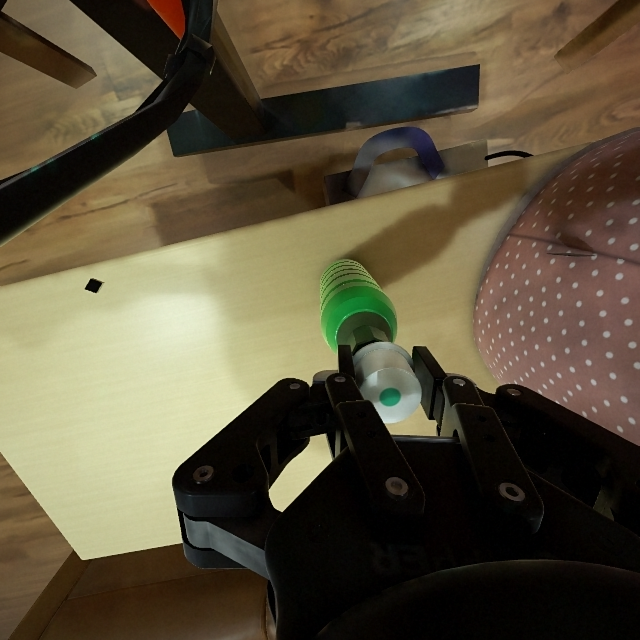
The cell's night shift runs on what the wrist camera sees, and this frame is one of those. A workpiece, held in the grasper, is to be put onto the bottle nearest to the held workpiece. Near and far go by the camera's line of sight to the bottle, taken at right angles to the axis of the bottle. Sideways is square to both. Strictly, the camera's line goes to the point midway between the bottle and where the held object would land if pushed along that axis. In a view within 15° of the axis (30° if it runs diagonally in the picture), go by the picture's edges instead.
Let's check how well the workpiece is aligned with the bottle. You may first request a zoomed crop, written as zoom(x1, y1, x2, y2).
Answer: zoom(310, 290, 450, 430)
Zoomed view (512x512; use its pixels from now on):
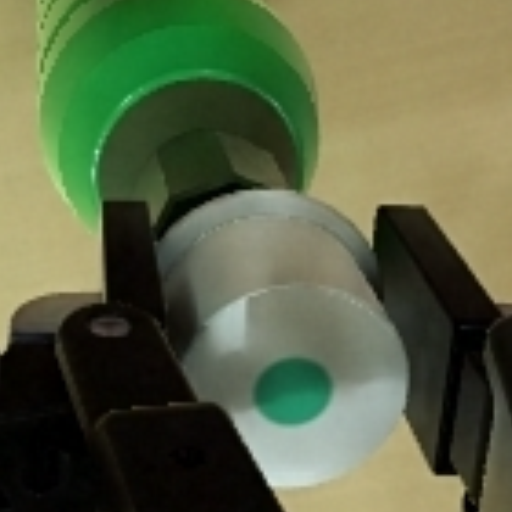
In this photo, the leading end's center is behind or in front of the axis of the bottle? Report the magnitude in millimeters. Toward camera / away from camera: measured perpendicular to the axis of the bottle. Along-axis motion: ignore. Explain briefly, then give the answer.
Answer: Leading end at (257, 300), bottle at (226, 255)
Gap along the axis ≈ 22.2 mm
Pushed straight on, it lands at (230, 232)
Its miss has a component of 19.7 px toward the viewer
Scale that way ≈ 5.35 px/mm
Offset = 19.7 / 5.35 = 3.7 mm
Answer: In front, 3.7 mm
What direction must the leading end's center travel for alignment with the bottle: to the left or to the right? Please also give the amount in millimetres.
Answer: Left, 2.0 mm
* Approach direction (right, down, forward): [-0.01, -0.34, 0.94]
